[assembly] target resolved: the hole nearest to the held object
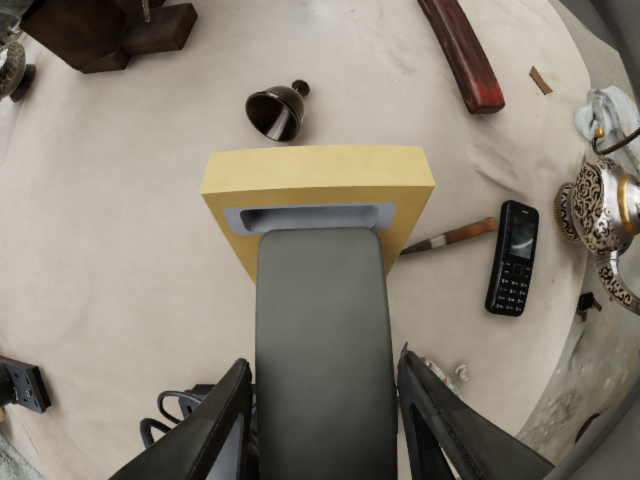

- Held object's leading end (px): (318, 231)
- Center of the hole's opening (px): (309, 219)
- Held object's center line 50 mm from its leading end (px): (323, 344)
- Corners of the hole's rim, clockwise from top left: (237, 210), (380, 205), (374, 228), (247, 232)
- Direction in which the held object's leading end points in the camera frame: [-0.04, -0.91, 0.40]
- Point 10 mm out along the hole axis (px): (309, 239)
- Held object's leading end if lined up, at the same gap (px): (309, 223)
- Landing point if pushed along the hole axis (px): (318, 228)
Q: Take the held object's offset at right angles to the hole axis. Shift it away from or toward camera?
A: Toward
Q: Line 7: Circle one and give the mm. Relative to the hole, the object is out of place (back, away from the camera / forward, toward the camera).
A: Back, away from the camera, 8 mm
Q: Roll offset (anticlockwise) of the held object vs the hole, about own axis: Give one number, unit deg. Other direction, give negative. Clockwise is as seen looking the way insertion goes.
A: 0
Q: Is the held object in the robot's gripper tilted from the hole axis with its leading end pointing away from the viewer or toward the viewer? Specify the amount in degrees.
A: Toward, 5°
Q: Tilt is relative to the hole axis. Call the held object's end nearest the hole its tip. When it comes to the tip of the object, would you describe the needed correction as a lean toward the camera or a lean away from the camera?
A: Away
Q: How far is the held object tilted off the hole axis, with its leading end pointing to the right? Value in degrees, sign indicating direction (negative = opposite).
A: 0
